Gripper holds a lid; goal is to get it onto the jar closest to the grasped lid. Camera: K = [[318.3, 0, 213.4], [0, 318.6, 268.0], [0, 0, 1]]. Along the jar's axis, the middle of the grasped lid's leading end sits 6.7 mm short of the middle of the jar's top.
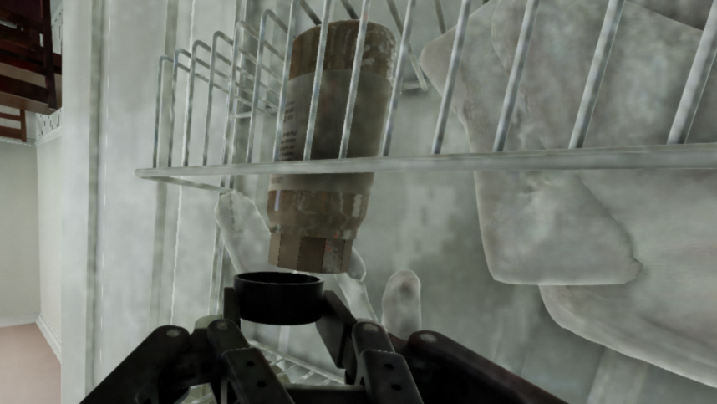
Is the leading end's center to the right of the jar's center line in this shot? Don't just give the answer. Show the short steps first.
Leading end at (277, 277), jar at (306, 266)
Gap along the axis ≈ 6.7 mm
Pushed straight on, it lands at (279, 264)
Its miss has a component of 27.4 px left
Scale that way ≈ 2.05 px/mm
Offset = 27.4 / 2.05 = 13.4 mm
=> No
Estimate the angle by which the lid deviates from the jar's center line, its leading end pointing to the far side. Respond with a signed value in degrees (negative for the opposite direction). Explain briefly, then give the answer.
Leading end at (277, 277)
10 mm back along its center line: (277, 296)
If it were straight, that would be at (275, 296)
The difference has a component of 0.3 px to the near side
At about 0.5 px/mm, that's 0.3 / 0.5 = 0.6 mm
Its tail end leans asin(0.6 / 10) = 3° that way, so its leading end points to the far side
=> 3
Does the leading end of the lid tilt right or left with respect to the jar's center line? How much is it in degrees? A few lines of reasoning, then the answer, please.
Leading end at (277, 277)
10 mm back along its center line: (277, 296)
If it were straight, that would be at (275, 296)
The difference has a component of 1.7 px right
At about 2.0 px/mm, that's 1.7 / 2.0 = 0.8 mm
Its tail end leans asin(0.8 / 10) = 5° that way, so its leading end points left
=> 5° left
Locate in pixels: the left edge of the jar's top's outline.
(267, 261)
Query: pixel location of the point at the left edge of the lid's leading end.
(234, 275)
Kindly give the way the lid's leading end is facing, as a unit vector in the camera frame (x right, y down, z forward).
[0.01, -0.99, -0.12]
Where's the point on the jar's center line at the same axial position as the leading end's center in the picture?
(304, 279)
